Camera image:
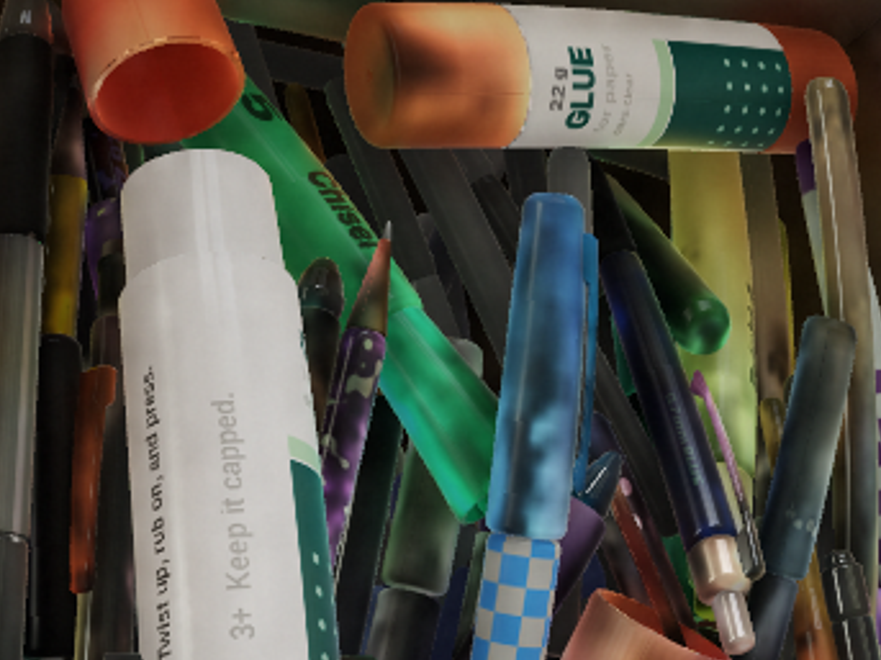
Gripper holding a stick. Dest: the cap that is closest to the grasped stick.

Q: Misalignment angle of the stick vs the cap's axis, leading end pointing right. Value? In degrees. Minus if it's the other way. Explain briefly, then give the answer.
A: Leading end at [196, 195]
50 mm back along its center line: [226, 491]
If it were straight, that would be at [282, 482]
The difference has a component of 55.9 px left
At about 7.25 px/mm, that's 55.9 / 7.25 = 7.7 mm
Its rear end leans asin(7.7 / 50) = 9° that way, so its leading end points right
Final answer: 9
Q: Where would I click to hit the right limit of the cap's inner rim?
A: [238, 72]
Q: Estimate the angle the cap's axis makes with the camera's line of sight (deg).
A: 49°
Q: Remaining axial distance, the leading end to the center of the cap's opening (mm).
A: 21.6 mm
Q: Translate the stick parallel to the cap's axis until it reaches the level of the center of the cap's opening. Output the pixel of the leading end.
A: [163, 95]
